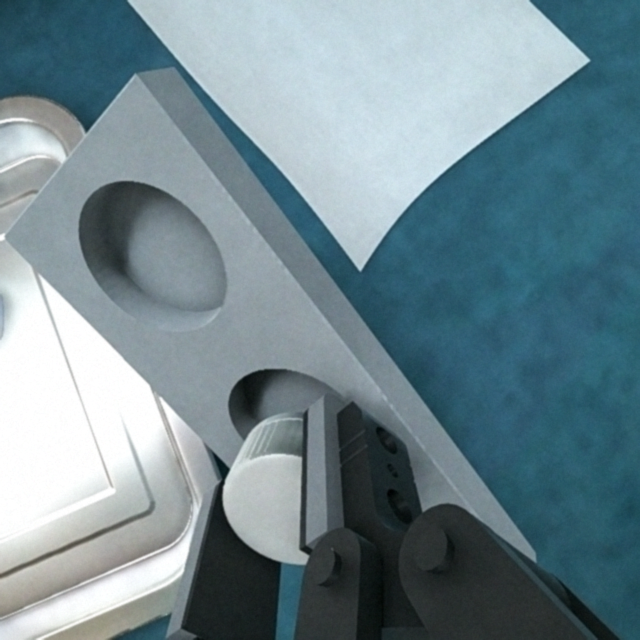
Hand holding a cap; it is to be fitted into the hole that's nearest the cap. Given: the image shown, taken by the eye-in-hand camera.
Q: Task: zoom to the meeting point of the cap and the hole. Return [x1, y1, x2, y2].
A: [130, 300, 440, 610]
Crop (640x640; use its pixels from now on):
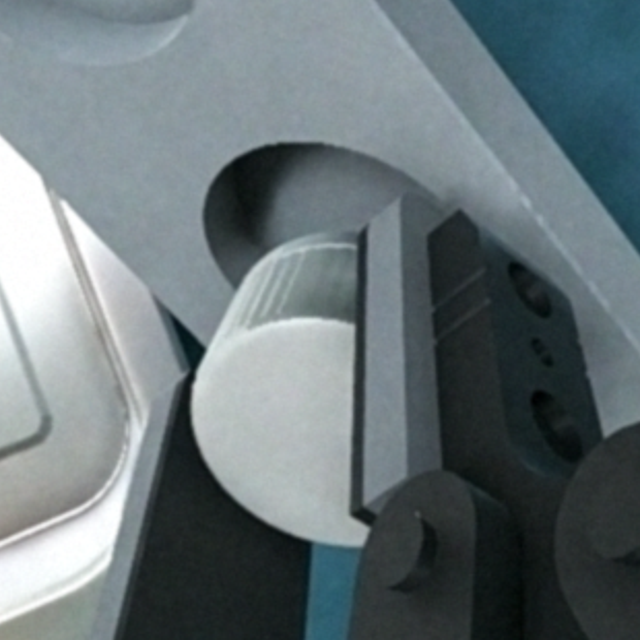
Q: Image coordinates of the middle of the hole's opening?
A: (338, 258)
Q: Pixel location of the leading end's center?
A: (357, 344)
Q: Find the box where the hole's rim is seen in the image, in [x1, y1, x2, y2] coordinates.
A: [203, 141, 482, 359]
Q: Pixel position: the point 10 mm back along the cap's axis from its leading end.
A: (340, 400)
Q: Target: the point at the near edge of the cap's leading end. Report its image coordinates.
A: (401, 241)
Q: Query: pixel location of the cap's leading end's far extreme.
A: (318, 436)
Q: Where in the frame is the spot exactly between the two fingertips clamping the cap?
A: (335, 374)
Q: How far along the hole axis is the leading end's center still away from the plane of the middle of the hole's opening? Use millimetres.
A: 9 mm
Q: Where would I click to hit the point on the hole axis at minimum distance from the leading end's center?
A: (314, 310)
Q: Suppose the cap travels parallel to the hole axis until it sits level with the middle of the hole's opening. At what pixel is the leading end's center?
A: (378, 291)
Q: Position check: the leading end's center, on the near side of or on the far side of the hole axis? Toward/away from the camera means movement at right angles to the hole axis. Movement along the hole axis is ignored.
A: Far side
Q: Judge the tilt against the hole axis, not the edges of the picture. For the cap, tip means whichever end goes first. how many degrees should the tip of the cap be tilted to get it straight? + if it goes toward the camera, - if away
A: +15°
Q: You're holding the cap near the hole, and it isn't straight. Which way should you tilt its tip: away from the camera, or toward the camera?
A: toward
